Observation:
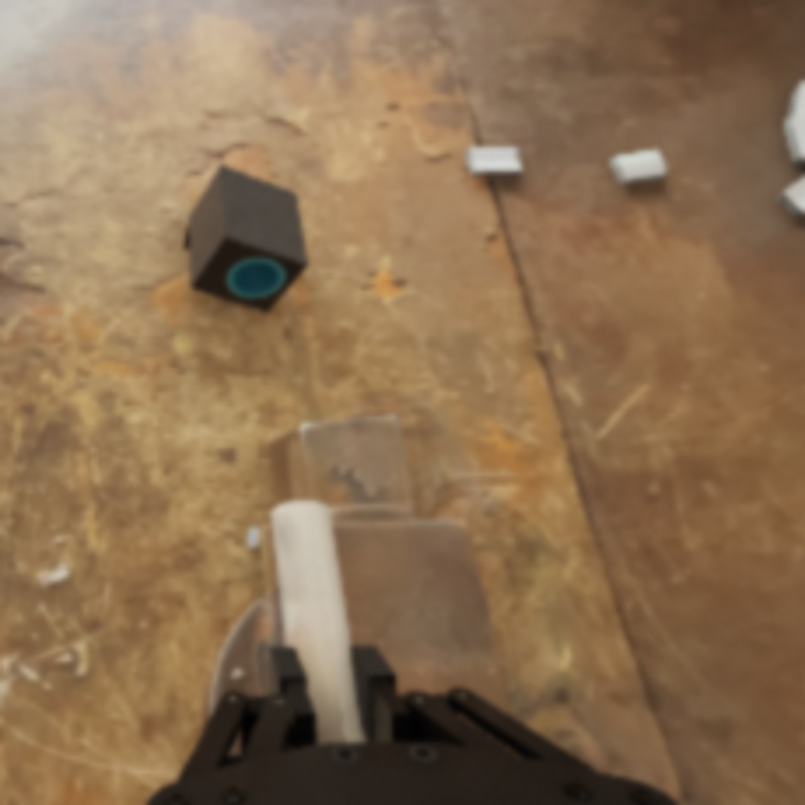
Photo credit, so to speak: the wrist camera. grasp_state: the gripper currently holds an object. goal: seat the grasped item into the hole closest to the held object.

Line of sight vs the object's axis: 71 degrees
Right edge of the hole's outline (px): (279, 275)
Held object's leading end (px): (300, 510)
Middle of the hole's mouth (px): (255, 278)

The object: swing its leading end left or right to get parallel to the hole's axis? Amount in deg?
Right, 1 degree
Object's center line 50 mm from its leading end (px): (323, 687)
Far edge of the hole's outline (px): (257, 294)

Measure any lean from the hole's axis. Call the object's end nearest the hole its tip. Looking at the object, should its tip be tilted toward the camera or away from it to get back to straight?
away

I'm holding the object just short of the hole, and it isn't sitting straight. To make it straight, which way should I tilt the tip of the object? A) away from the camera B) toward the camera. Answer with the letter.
A

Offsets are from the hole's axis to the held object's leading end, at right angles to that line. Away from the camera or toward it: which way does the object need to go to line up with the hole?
away

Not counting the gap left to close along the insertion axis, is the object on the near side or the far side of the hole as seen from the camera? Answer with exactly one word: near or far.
near
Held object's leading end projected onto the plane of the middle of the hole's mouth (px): (269, 255)
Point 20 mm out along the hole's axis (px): (259, 312)
